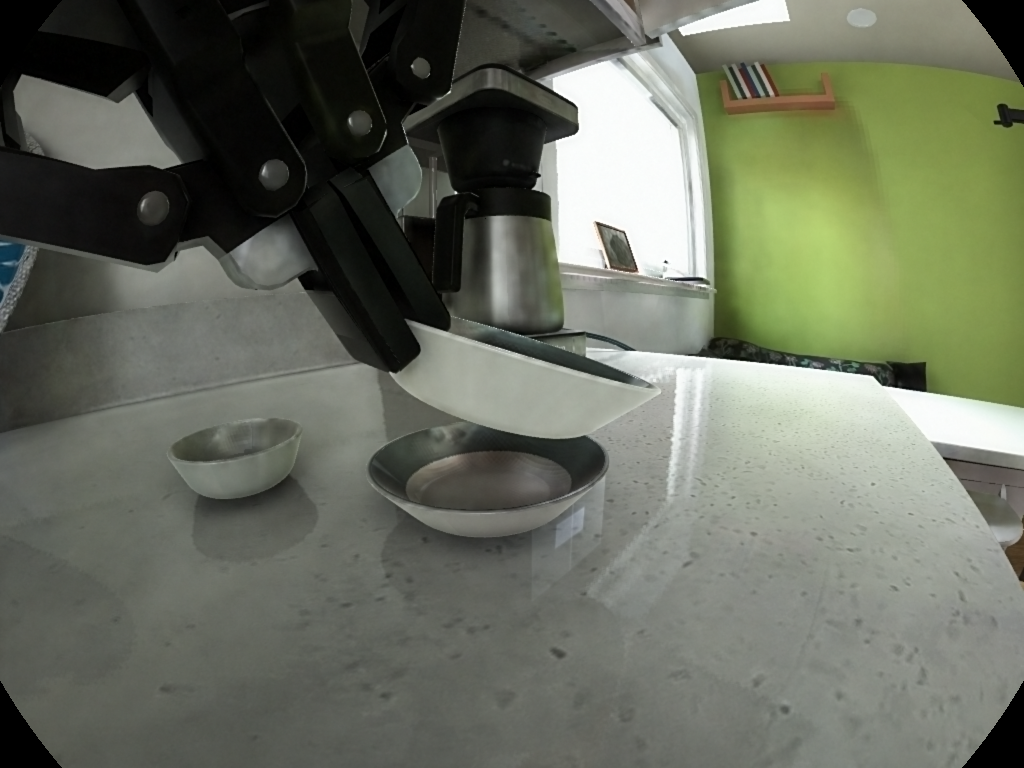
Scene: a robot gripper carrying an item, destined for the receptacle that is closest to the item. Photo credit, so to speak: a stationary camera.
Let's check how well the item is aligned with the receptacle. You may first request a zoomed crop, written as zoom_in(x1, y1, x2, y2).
zoom_in(260, 138, 890, 768)
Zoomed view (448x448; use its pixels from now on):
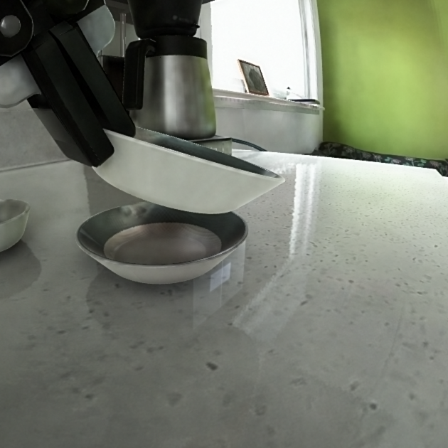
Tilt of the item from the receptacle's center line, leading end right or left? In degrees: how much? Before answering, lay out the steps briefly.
Leading end at [163, 189]
20 mm back along its center line: [177, 142]
If it were straight, that would be at [161, 140]
The difference has a component of 15.7 px right
At about 2.51 px/mm, that's 15.7 / 2.51 = 6.3 mm
Its top leans asin(6.3 / 20) = 18° that way, so its leading end points left
Final answer: left, 18°
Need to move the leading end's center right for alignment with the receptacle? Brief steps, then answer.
Leading end at [163, 189], receptacle at [161, 224]
Gap along the axis ≈ 25.9 mm
Pushed straight in, it lands at [165, 246]
Its miss has a component of 3.1 px right
Scale that way ≈ 2.09 px/mm
Offset = 3.1 / 2.09 = 1.5 mm
Final answer: no
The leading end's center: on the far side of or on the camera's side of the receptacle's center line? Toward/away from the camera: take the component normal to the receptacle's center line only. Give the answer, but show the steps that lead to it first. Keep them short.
Leading end at [163, 189], receptacle at [161, 224]
Gap along the axis ≈ 25.9 mm
Pushed straight in, it lands at [165, 246]
Its miss has a component of 22.2 px towards the camera
Scale that way ≈ 0.81 px/mm
Offset = 22.2 / 0.81 = 27.4 mm
Final answer: camera's side
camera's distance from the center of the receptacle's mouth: 15.3 cm
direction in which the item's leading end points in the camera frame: [-0.29, 0.94, 0.15]
